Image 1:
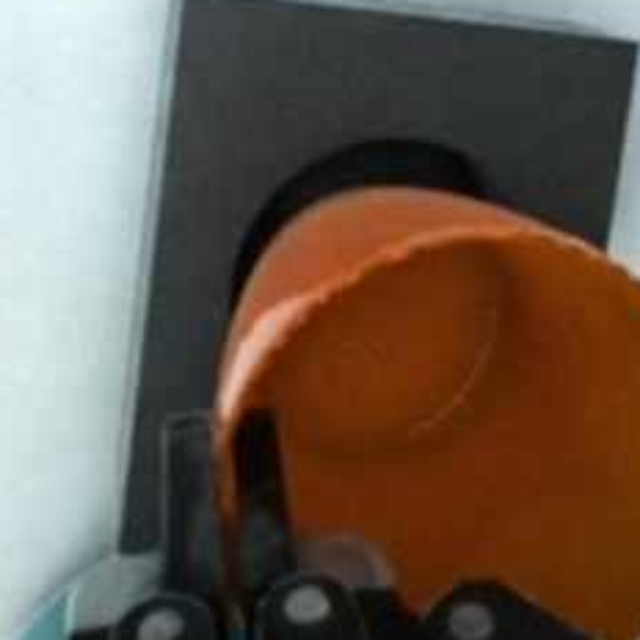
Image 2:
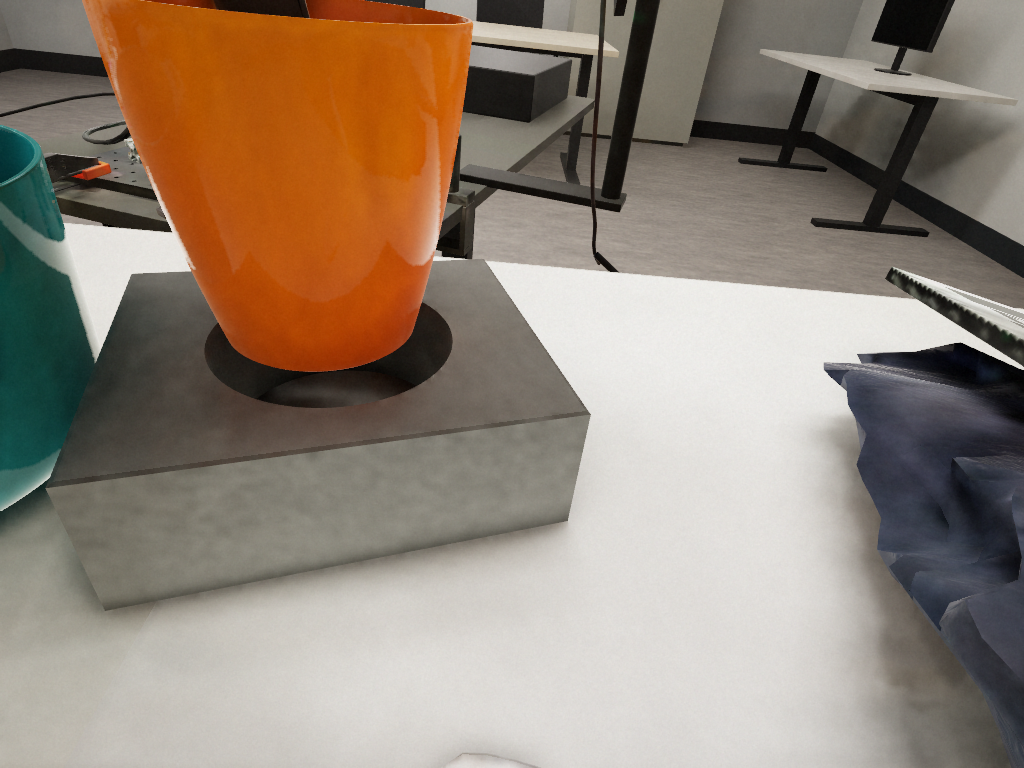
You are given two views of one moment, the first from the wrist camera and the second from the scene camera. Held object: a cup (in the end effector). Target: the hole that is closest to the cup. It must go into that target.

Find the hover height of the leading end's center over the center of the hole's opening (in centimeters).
0.14 cm
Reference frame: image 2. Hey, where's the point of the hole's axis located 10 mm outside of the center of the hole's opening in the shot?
(331, 305)
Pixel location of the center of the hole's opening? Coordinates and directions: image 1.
(389, 294)
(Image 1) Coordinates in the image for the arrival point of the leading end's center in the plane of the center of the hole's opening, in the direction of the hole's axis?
(367, 304)
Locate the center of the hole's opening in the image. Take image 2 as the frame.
(334, 336)
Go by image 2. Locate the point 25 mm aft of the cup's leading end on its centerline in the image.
(316, 242)
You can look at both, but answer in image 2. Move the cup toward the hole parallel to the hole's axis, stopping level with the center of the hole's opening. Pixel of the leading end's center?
(324, 329)
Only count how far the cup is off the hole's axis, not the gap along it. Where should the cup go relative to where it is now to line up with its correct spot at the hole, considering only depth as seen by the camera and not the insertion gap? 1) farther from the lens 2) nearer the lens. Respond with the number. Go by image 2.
2
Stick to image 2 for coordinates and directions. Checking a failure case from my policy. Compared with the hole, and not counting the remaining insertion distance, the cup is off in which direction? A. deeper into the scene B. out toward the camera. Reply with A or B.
A
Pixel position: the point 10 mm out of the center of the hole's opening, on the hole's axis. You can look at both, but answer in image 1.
(401, 310)
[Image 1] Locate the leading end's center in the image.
(368, 306)
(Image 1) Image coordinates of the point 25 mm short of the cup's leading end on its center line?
(396, 351)
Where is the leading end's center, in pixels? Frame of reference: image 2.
(324, 324)
